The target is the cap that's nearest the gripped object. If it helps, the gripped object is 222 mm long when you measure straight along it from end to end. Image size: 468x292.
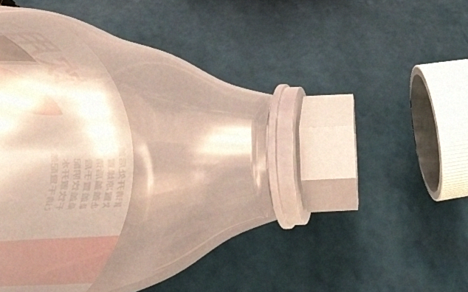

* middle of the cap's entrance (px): [424, 133]
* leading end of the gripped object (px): [356, 151]
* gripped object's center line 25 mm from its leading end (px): [244, 156]
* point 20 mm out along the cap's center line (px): [339, 145]
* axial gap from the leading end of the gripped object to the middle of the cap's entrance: 16 mm
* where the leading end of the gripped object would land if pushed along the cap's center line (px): [427, 140]
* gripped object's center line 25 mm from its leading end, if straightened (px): [244, 168]

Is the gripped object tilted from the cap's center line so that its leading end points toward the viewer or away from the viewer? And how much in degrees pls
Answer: 2° toward

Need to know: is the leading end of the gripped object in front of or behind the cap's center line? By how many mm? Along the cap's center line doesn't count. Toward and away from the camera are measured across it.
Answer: 3 mm in front

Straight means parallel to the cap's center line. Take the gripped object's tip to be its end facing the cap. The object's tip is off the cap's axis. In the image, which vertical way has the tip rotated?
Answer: Down
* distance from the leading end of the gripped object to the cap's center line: 3 mm
